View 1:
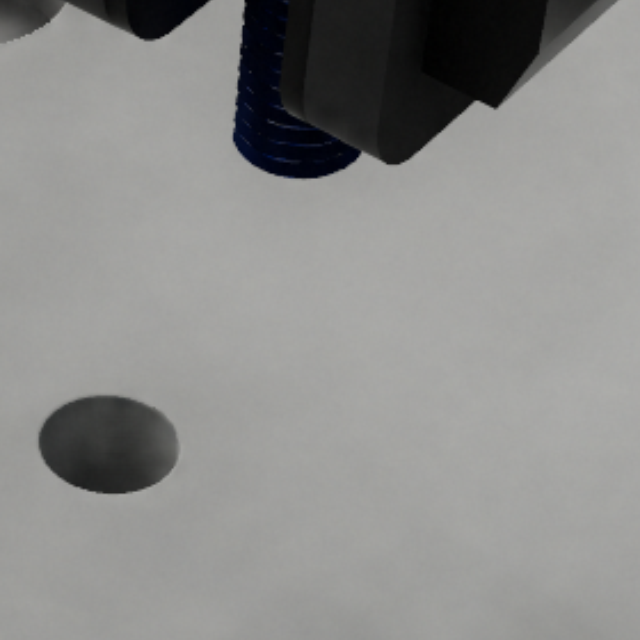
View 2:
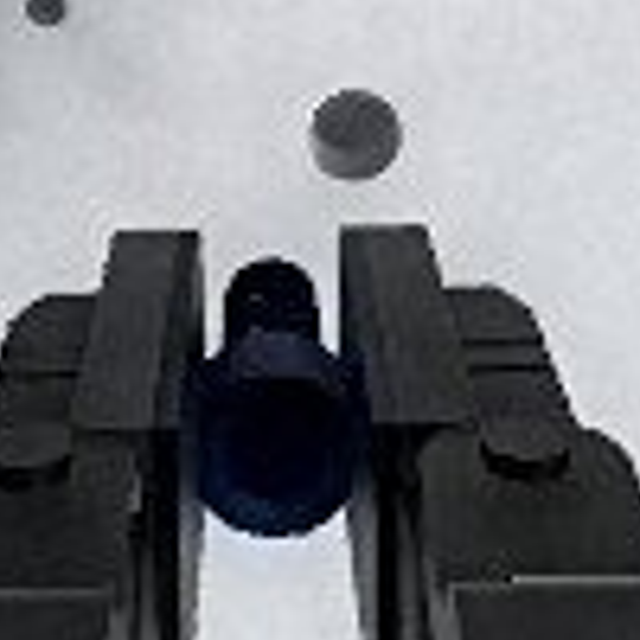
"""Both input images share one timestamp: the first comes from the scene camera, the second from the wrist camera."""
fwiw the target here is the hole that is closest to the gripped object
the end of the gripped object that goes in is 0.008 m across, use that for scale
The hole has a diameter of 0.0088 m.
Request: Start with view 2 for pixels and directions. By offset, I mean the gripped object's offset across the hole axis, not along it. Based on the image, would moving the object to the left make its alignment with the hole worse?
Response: Yes
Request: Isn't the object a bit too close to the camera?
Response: No
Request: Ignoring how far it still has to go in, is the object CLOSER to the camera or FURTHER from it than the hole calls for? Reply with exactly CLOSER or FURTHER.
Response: FURTHER
